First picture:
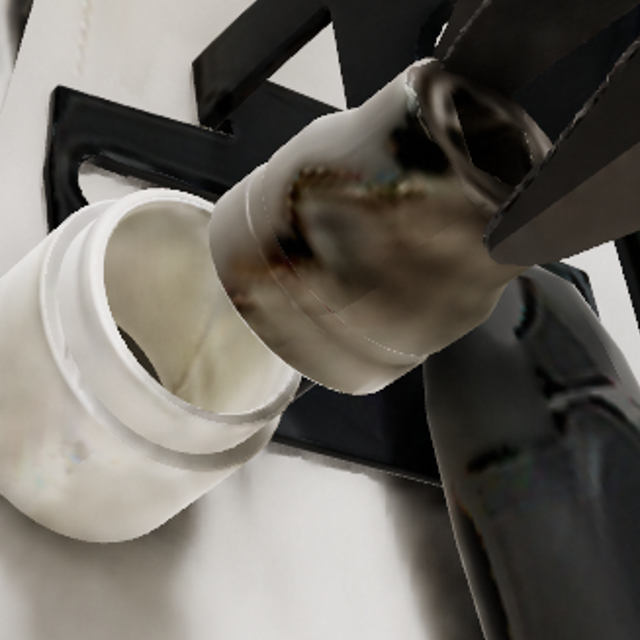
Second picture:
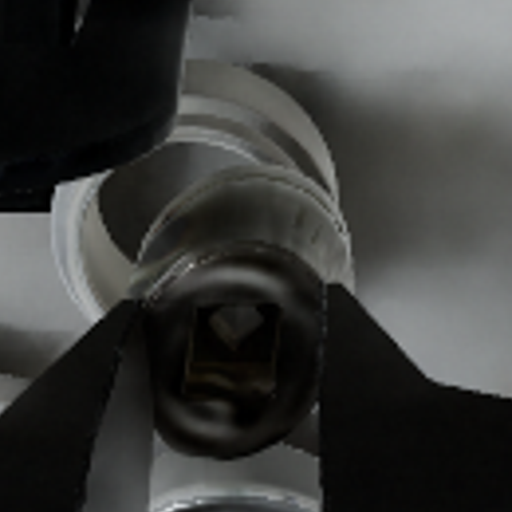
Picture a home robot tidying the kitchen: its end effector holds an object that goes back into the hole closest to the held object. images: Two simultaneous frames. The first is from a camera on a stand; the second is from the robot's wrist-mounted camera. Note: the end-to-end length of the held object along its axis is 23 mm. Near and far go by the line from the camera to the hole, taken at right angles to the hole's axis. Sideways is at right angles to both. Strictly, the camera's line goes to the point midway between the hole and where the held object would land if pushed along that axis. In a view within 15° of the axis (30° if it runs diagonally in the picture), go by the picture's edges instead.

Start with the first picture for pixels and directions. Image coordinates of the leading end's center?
(301, 293)
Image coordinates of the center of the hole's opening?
(203, 304)
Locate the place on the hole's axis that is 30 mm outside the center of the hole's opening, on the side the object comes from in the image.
(423, 113)
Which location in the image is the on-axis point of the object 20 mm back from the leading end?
(463, 162)
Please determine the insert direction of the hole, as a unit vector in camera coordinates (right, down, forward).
[-0.61, 0.59, 0.53]
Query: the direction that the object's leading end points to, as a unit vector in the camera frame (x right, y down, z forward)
[-0.64, 0.59, 0.50]
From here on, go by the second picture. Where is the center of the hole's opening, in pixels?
(195, 249)
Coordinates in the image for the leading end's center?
(243, 272)
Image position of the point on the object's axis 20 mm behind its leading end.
(236, 359)
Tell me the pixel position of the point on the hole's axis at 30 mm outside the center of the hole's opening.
(180, 385)
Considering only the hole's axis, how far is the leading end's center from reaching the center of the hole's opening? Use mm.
10.6 mm
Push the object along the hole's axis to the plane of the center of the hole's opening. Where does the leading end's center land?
(245, 230)
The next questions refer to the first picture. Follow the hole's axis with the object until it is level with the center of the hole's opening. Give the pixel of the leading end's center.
(226, 355)
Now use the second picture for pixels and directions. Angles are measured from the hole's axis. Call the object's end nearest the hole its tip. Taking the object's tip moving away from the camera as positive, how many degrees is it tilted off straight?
1.7°
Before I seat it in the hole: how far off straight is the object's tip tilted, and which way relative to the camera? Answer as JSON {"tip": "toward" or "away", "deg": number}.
{"tip": "away", "deg": 1.7}
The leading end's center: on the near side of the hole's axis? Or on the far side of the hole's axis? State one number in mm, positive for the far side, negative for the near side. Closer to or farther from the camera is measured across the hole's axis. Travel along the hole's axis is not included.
-2.2
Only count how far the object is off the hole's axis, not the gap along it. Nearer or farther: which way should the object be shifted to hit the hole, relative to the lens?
Farther
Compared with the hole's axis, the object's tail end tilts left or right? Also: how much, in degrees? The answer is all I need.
Left, 0.9°
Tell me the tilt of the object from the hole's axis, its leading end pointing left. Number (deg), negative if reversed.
-0.9
